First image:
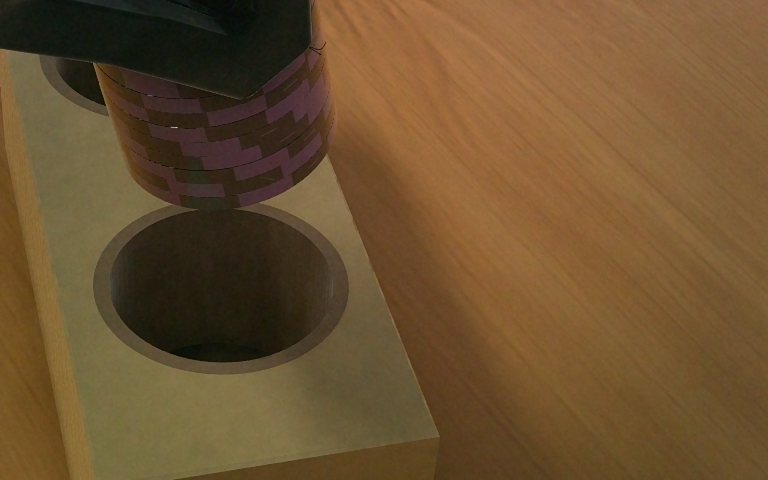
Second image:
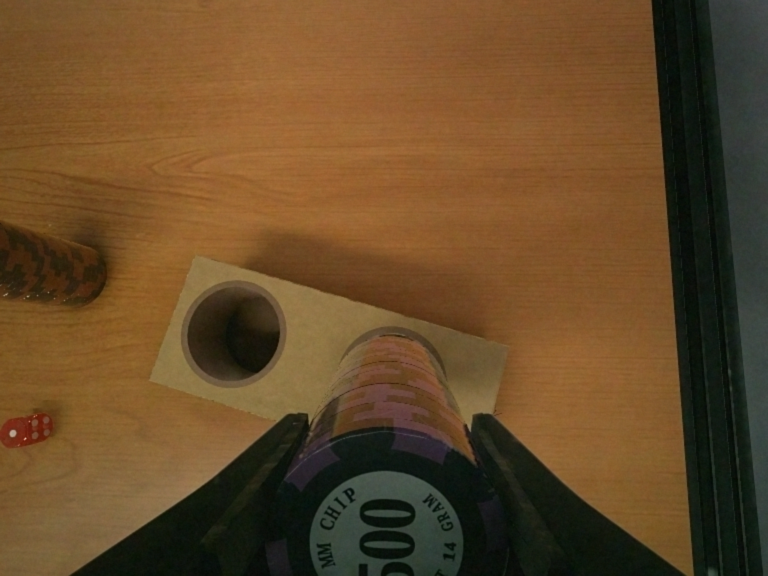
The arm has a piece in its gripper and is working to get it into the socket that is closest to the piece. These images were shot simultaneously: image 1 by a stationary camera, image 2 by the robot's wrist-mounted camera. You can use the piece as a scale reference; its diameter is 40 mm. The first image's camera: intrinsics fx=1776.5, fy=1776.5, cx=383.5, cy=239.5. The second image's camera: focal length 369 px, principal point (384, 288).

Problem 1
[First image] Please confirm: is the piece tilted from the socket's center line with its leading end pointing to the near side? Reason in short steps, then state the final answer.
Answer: Leading end at (228, 128)
10 mm back along its center line: (219, 89)
If it were straight, that would be at (230, 84)
The difference has a component of 4.0 px to the near side
At about 3.41 px/mm, that's 4.0 / 3.41 = 1.2 mm
Its tail end leans asin(1.2 / 10) = 7° that way, so its leading end points to the far side
Answer: No

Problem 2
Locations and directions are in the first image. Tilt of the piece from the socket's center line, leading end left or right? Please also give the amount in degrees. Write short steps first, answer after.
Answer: Leading end at (228, 128)
10 mm back along its center line: (219, 89)
If it were straight, that would be at (230, 84)
The difference has a component of 10.4 px left
At about 5.64 px/mm, that's 10.4 / 5.64 = 1.8 mm
Its tail end leans asin(1.8 / 10) = 10° that way, so its leading end points right
Answer: Right, 10°
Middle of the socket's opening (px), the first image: (221, 281)
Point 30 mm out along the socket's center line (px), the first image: (225, 164)
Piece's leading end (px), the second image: (389, 392)
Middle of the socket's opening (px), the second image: (391, 381)
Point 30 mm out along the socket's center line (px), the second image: (390, 390)
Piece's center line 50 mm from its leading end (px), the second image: (387, 477)
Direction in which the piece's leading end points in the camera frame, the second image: [0.02, -0.08, 1.00]
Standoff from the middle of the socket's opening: 38.2 mm
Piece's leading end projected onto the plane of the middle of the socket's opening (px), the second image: (391, 380)
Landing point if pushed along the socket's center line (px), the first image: (224, 280)
